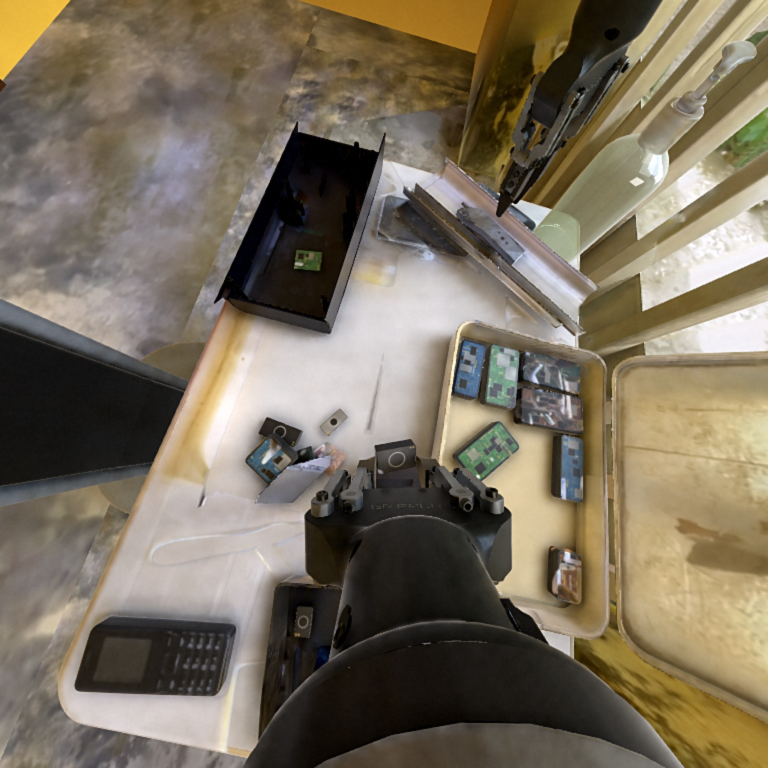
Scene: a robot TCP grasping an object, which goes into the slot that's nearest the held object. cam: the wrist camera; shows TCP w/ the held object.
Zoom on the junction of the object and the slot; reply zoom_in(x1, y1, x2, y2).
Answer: zoom_in(340, 400, 440, 500)
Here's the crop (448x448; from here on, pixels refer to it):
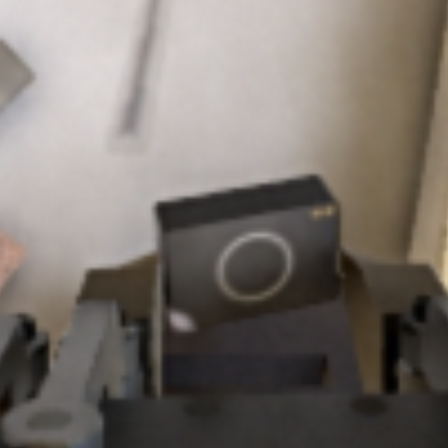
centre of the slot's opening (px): [244, 370]
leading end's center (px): [249, 301]
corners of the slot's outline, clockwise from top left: [156, 353], [325, 355], [335, 387], [157, 386]
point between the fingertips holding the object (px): [249, 258]
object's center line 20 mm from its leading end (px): [246, 217]
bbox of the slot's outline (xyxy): [156, 353, 335, 387]
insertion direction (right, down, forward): [-0.05, 0.98, 0.19]
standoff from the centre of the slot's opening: 16.0 mm
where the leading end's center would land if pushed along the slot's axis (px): [245, 370]
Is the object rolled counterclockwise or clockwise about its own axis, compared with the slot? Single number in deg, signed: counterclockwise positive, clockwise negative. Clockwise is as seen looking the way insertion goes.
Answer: +10
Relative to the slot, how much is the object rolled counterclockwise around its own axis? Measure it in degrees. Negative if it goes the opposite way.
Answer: +10
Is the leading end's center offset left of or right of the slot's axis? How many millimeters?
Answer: right, 0.2 mm
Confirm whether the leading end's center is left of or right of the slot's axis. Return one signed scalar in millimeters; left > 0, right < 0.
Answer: -0.2
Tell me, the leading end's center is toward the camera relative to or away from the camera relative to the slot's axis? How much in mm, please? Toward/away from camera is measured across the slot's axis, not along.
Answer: toward, 0.2 mm
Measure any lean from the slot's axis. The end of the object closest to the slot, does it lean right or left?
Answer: It leans right.
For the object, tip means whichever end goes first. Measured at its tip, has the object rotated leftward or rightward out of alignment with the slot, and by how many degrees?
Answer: Rightward, 5°
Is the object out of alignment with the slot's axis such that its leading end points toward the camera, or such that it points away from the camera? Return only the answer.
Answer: away
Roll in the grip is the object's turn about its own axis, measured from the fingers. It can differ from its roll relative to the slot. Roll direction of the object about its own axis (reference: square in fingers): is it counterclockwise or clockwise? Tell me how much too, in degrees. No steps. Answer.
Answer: counterclockwise, 14 degrees
